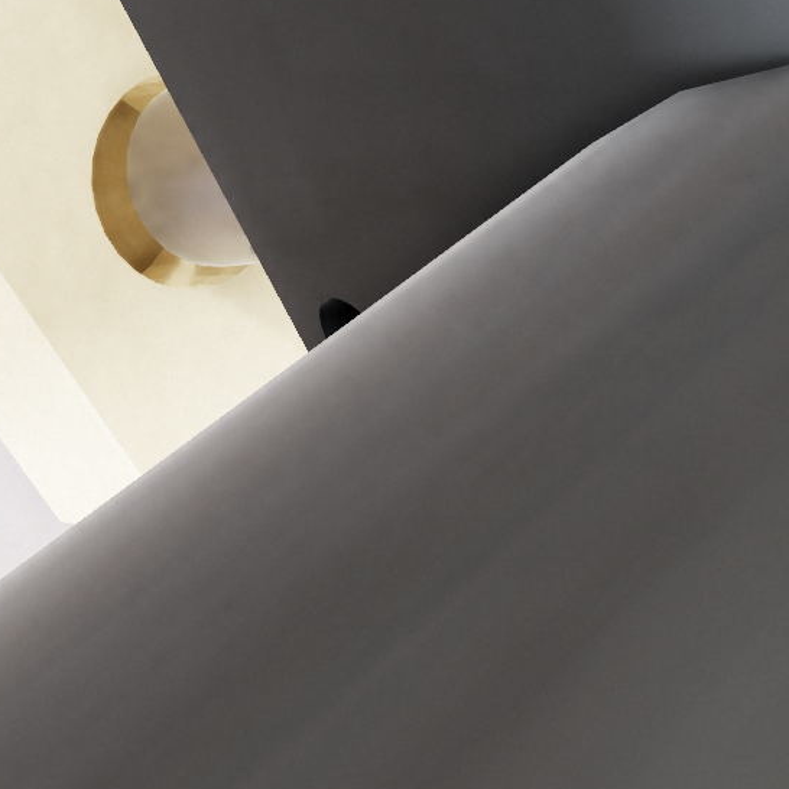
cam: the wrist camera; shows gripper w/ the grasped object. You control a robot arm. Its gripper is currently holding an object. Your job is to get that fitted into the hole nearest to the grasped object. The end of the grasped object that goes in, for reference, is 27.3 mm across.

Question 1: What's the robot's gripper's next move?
Tilt the object's rear end 3° down in the image, pivoting on its leading end. Shift the object 1.7 mm closer to the camera. Then slide it straight in.

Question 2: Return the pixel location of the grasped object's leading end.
[206, 173]

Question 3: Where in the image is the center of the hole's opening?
[190, 179]

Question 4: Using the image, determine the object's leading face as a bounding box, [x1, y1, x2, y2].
[121, 80, 285, 267]

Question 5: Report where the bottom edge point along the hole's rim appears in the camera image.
[203, 288]

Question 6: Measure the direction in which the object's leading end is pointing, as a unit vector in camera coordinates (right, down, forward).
[-0.67, 0.14, 0.73]

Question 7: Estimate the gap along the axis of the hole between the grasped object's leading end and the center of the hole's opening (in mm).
1.5

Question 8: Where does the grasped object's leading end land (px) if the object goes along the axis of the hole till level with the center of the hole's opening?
[200, 173]
